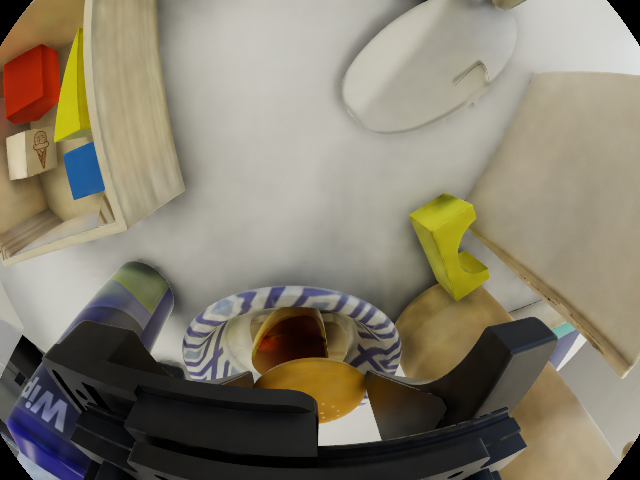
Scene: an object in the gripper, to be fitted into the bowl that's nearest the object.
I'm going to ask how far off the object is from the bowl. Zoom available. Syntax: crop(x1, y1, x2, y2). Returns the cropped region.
crop(40, 110, 410, 480)
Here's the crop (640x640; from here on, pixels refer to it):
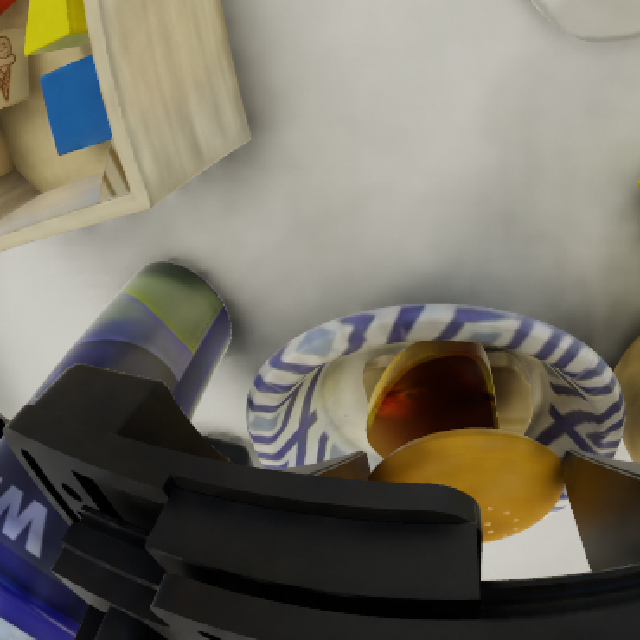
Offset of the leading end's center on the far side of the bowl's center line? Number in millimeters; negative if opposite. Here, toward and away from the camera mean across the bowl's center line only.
-1
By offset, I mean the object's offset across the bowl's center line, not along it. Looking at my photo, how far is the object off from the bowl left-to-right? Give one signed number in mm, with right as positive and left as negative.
+10 mm
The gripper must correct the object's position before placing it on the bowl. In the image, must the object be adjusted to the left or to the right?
To the left
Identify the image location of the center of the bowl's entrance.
(437, 466)
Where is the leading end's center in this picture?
(464, 479)
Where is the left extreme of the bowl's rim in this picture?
(276, 461)
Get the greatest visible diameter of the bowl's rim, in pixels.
331 px
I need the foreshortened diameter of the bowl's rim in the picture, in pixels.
193 px
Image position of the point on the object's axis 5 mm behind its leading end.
(465, 490)
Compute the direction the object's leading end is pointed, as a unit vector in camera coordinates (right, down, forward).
[-0.11, -0.43, 0.90]
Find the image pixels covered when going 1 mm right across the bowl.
2.6
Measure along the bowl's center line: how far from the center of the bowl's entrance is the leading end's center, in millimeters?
8 mm
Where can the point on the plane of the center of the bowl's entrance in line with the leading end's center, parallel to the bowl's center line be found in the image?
(462, 463)
